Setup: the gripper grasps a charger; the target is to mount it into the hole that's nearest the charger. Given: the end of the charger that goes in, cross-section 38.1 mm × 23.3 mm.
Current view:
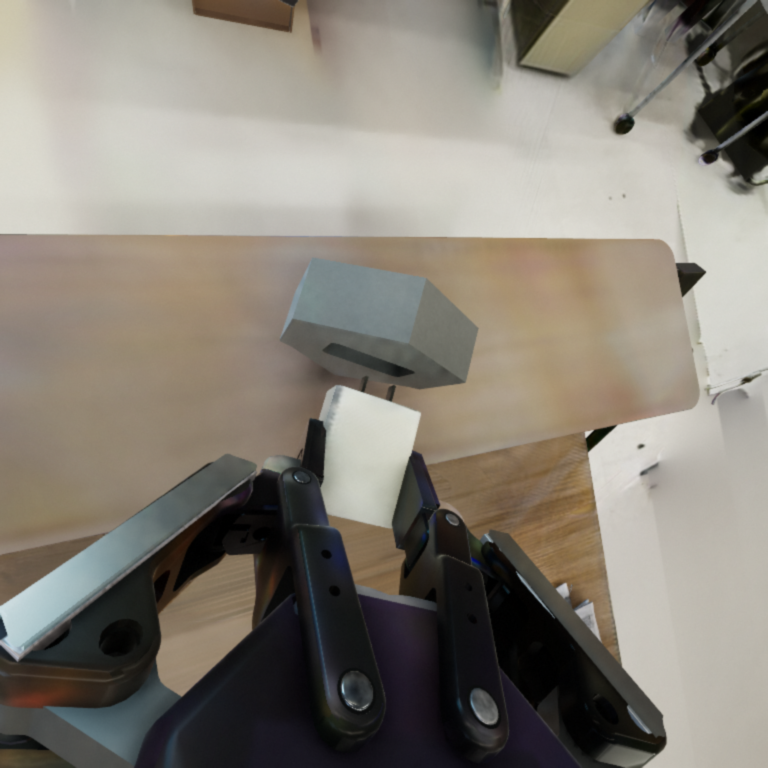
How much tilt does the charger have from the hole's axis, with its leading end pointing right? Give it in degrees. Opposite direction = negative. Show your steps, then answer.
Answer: Leading end at (379, 381)
50 mm back along its center line: (347, 498)
If it were straight, that would be at (346, 497)
The difference has a component of 0.6 px right
At about 2.47 px/mm, that's 0.6 / 2.47 = 0.2 mm
Its tail end leans asin(0.2 / 50) = 0° that way
Answer: 0
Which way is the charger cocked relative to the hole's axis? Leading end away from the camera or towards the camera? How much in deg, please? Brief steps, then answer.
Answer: If it were straight, the charger would be seen about 80° from end-on
It's seen about 77° from end-on
Its tail end leans 80 - 77 = 3° towards the camera, so its leading end points away from the camera
Answer: 3° away
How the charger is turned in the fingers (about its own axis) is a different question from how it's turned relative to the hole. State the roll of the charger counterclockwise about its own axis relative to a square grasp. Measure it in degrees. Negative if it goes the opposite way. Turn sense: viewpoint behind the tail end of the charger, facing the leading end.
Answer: -1
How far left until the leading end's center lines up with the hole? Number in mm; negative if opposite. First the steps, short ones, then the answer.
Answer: Leading end at (379, 381), hole at (367, 361)
Gap along the axis ≈ 7.8 mm
Pushed straight in, it lands at (383, 364)
Its miss has a component of 16.2 px right
Scale that way ≈ 2.29 px/mm
Offset = 16.2 / 2.29 = 7.1 mm
Answer: 7.1
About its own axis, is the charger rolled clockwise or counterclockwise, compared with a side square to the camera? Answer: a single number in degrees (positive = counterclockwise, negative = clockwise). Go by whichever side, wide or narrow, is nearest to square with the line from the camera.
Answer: -16
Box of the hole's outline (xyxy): [320, 341, 418, 377]
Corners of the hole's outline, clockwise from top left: (320, 351), (332, 341), (418, 372), (396, 377)
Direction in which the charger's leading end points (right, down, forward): [0.25, -0.94, 0.23]
